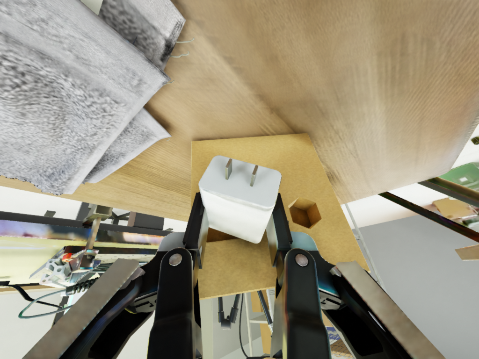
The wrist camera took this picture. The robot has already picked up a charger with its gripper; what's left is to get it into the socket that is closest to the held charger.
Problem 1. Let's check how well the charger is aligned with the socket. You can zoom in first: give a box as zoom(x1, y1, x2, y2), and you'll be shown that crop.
zoom(170, 150, 300, 280)
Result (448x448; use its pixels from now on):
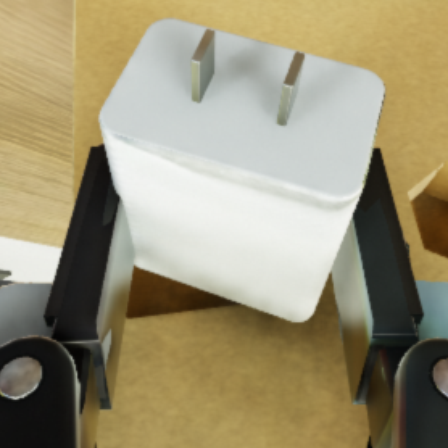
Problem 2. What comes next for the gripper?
Tilt the charger's back end 6.7° toward the camera, pivoting on its leading end. Twist it 26.5° counterclockwise, as seen from its back end. Shift the charger 5.9 mm left. Then guide it straight in.
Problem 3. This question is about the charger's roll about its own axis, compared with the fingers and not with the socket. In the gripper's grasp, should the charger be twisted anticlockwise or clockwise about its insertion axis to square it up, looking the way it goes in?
Anticlockwise
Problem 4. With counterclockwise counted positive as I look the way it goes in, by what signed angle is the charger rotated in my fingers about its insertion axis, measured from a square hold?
-18.5°
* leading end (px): (234, 241)
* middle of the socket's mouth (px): (205, 244)
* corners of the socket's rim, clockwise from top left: (109, 197), (287, 178), (309, 295), (112, 321)
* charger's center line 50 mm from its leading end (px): (243, 89)
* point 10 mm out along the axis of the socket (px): (205, 229)
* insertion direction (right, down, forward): [-0.04, 0.51, 0.86]
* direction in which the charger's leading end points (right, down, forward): [-0.03, 0.61, 0.79]
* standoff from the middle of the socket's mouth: 4.6 mm
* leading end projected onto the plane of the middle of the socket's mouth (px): (233, 247)
